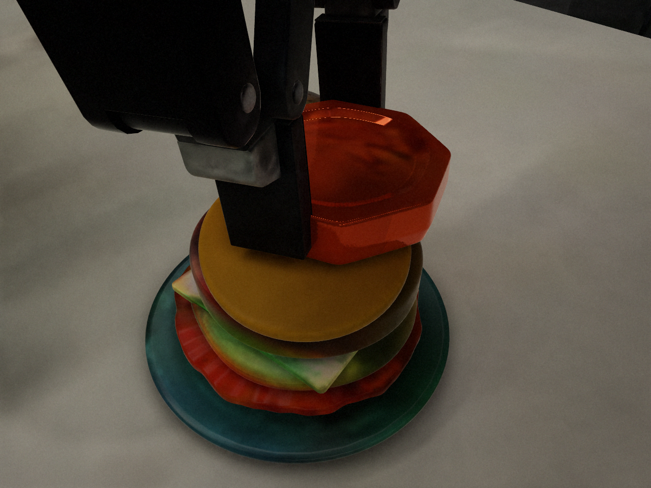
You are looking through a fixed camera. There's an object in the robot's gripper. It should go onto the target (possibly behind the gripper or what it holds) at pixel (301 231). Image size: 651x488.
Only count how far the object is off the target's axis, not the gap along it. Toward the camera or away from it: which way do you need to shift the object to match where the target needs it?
Toward
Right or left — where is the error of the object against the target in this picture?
Right
